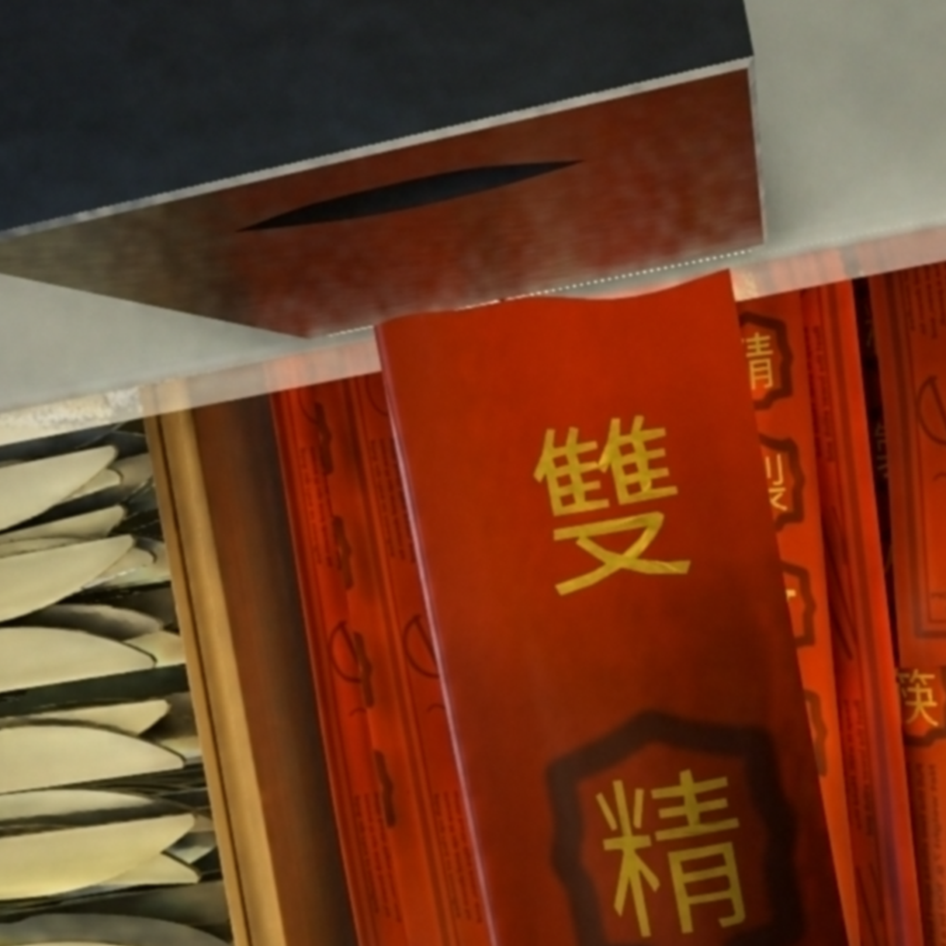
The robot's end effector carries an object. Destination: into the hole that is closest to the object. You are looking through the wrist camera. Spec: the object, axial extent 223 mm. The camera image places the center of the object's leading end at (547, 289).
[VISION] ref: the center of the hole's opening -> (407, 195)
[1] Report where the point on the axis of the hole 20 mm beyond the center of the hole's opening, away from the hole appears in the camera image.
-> (450, 434)

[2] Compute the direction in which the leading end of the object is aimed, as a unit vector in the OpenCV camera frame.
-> [-0.18, -0.98, -0.05]

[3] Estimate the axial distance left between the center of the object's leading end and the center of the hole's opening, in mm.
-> 11.2 mm

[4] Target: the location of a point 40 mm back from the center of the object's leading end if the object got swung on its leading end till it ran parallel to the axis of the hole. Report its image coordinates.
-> (645, 824)

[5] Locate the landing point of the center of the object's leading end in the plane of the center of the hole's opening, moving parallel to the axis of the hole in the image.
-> (519, 141)

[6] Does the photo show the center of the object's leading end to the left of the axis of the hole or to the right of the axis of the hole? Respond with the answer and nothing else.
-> Right

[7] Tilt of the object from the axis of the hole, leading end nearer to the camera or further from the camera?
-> Nearer

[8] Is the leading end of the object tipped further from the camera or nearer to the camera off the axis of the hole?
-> Nearer

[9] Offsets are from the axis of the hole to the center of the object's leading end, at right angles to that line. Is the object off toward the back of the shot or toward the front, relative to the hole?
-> Toward the front
